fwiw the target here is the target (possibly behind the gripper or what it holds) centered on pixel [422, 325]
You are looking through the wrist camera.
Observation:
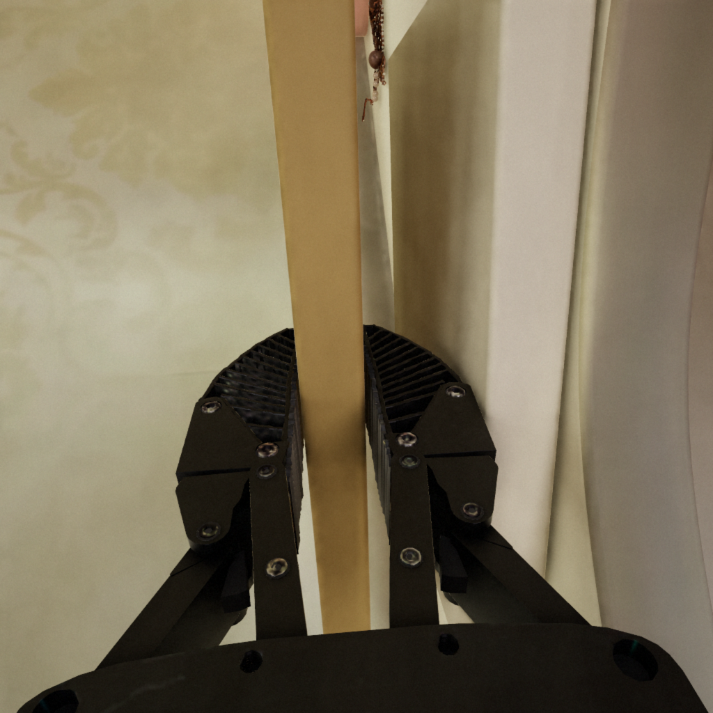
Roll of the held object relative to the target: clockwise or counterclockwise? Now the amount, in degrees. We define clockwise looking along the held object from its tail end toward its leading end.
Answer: Clockwise, 9 degrees
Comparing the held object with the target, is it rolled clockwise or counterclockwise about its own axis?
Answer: Clockwise
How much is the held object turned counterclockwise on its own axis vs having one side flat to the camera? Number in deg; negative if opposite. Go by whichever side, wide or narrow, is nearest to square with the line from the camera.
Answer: -23
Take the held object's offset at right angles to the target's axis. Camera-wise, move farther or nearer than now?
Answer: Nearer
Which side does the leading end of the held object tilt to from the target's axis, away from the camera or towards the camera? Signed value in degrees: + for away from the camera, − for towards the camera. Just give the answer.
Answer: -1
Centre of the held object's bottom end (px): (349,305)
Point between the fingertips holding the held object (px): (332,359)
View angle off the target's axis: 79 degrees
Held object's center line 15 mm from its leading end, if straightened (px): (312,308)
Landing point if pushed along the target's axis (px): (415,301)
